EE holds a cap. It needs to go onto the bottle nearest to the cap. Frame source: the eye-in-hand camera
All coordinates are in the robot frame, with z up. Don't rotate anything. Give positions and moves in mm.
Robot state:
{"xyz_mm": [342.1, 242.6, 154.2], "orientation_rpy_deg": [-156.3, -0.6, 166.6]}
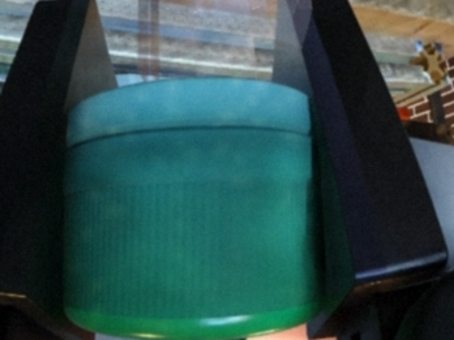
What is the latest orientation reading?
[-156.3, -0.6, 166.6]

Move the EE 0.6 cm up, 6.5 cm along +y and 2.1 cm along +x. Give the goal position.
[363.1, 307.6, 160.2]
